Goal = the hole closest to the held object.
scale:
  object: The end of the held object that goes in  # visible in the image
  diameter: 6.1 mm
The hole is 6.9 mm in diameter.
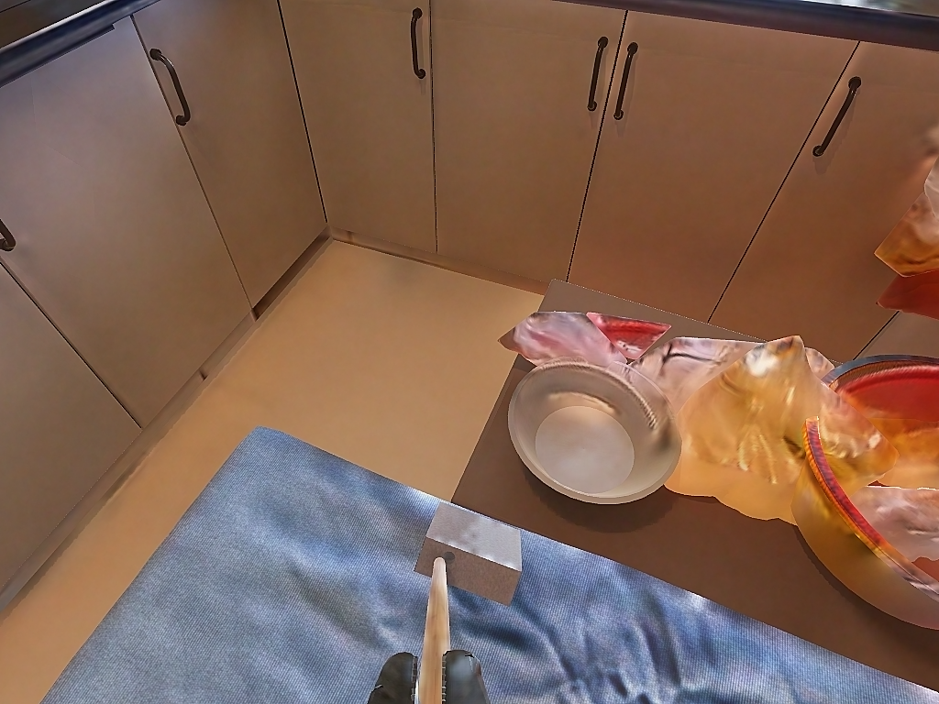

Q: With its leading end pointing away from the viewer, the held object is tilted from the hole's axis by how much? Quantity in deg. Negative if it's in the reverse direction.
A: +16
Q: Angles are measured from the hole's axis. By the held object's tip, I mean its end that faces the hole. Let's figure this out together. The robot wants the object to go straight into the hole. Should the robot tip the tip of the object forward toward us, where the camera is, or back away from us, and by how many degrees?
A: Forward toward us, 16 degrees.
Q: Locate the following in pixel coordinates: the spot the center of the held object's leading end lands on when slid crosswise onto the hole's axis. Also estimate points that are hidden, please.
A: [447, 563]
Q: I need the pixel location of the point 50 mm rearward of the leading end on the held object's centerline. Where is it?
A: [439, 580]
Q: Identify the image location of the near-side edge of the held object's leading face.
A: [441, 557]
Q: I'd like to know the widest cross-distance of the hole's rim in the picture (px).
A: 13 px
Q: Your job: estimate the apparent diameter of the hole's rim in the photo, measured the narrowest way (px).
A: 13 px
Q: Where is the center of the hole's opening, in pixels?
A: [448, 557]
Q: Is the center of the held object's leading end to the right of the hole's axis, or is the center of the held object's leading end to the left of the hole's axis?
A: Left
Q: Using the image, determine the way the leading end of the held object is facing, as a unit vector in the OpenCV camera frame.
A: [-0.05, 0.22, 0.98]
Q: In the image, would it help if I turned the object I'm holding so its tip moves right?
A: Yes
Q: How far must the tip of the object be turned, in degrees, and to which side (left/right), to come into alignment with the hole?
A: 3 degrees, right
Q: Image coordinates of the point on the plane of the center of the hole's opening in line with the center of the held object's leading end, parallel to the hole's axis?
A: [441, 557]
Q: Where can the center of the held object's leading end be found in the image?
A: [439, 562]
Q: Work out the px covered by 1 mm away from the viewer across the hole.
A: 1.8
